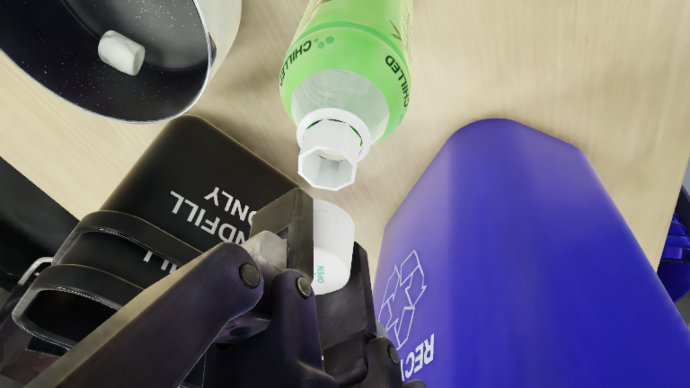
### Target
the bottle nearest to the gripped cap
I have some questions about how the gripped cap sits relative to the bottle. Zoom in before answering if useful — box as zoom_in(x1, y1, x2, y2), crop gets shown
zoom_in(240, 90, 390, 240)
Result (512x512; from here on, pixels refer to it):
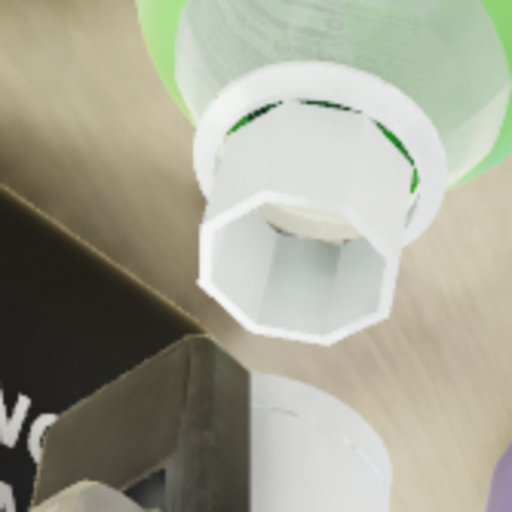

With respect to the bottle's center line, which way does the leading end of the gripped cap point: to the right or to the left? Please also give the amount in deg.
1 degree left

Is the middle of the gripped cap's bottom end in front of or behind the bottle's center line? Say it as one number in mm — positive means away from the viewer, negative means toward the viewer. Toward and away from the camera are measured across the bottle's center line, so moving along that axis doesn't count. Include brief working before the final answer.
Leading end at (254, 462), bottle at (296, 271)
Gap along the axis ≈ 24.9 mm
Pushed straight on, it lands at (290, 301)
Its miss has a component of 31.0 px away from the viewer
Scale that way ≈ 5.96 px/mm
Offset = 31.0 / 5.96 = 5.2 mm
=> 5.2
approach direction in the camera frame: [0.12, -0.72, 0.68]
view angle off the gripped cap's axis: 52 degrees
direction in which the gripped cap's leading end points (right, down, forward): [0.10, -0.72, 0.69]
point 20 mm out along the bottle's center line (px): (268, 398)
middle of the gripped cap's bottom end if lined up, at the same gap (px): (260, 433)
